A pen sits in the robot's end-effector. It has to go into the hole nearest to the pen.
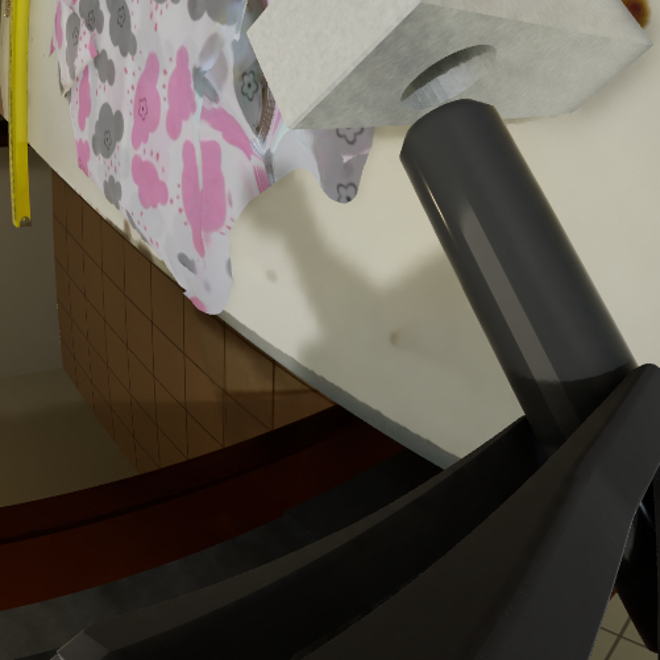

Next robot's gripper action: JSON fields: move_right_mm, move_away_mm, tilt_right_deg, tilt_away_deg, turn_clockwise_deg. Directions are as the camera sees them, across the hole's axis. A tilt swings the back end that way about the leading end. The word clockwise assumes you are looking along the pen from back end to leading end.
{"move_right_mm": 5.1, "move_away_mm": 3.6, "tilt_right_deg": 2, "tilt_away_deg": 3, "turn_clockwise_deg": 0}
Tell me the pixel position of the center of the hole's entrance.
[449, 78]
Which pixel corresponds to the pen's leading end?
[441, 121]
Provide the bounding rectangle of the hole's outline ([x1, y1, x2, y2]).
[400, 44, 496, 110]
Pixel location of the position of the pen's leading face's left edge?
[400, 143]
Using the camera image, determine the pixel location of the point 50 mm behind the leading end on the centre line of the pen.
[574, 376]
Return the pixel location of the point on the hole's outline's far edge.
[457, 94]
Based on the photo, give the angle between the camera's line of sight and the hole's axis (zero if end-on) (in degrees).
69 degrees
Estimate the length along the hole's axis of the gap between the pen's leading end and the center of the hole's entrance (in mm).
7.6 mm
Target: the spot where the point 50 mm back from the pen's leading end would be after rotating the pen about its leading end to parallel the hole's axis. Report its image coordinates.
[583, 370]
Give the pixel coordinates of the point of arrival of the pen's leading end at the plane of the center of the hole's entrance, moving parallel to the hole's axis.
[421, 87]
